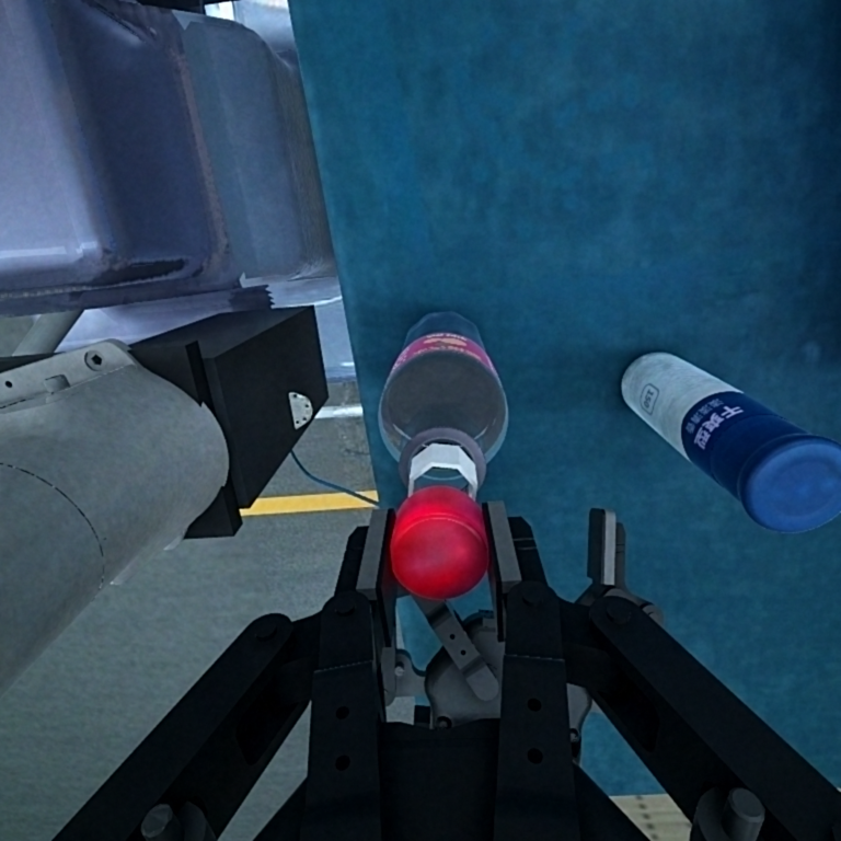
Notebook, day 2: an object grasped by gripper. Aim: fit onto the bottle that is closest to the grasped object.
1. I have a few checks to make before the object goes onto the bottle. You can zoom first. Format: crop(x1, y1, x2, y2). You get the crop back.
crop(330, 390, 530, 590)
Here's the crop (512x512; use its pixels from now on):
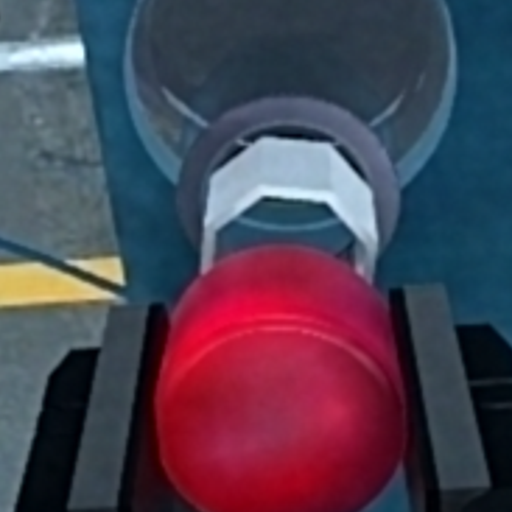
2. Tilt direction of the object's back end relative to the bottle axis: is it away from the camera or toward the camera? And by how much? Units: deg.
Toward, 5 degrees
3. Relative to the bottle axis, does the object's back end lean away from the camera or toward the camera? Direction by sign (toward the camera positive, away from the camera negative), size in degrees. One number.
5
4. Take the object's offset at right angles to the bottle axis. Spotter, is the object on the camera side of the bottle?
No
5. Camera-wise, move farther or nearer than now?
Nearer
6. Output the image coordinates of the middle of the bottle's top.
[287, 266]
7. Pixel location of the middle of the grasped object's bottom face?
[282, 353]
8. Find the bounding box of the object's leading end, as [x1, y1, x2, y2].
[167, 246, 398, 455]
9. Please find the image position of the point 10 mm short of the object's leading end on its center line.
[280, 391]
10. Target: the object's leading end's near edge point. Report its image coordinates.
[283, 246]
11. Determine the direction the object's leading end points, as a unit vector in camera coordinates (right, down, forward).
[0.05, -0.26, 0.96]
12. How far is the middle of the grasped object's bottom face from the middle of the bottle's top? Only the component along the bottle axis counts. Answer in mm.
6.9 mm
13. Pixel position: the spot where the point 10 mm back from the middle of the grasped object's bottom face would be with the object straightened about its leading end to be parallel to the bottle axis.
[281, 398]
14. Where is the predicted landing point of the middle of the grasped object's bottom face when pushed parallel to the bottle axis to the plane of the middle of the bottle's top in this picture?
[282, 325]
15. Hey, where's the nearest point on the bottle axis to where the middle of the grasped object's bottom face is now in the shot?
[286, 292]
